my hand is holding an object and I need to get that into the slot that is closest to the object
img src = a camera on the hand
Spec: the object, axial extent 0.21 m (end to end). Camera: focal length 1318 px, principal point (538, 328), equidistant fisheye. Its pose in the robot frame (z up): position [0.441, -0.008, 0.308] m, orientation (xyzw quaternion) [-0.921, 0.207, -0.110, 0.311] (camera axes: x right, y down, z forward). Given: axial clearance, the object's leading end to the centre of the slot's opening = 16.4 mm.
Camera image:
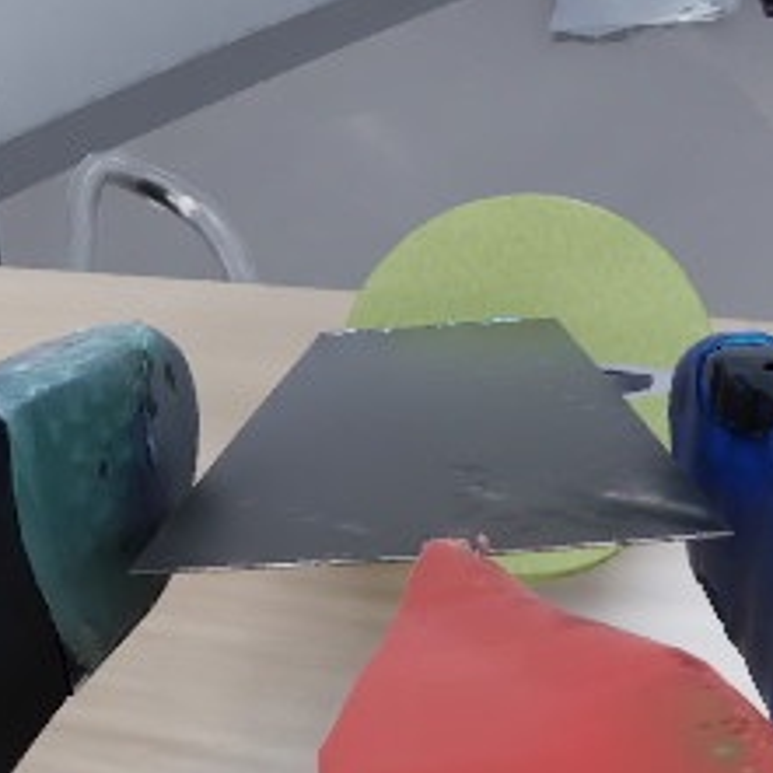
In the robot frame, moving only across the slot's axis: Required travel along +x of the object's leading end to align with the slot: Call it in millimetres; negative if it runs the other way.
12.5
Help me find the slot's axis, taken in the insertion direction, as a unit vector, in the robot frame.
[0.29, 0.62, -0.73]
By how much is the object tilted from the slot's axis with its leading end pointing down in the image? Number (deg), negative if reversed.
-1
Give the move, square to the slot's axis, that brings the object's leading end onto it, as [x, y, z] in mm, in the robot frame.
[12.5, -16.7, -9.2]
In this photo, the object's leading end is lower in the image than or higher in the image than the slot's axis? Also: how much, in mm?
13.9 mm higher
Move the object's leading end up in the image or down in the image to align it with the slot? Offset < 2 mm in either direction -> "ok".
down
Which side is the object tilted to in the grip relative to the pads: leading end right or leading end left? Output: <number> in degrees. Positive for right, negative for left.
-6
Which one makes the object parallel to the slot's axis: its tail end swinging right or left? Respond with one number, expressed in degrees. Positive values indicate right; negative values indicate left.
-1
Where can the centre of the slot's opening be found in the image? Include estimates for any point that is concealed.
(529, 388)
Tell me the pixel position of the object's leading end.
(437, 326)
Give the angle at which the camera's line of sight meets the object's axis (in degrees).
6
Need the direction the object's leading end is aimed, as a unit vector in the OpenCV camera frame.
[-0.09, -0.10, 0.99]
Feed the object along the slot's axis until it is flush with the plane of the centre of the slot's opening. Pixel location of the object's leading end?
(437, 319)
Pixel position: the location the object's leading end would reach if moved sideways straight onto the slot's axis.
(535, 400)
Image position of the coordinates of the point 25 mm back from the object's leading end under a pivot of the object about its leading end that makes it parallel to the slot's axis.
(436, 339)
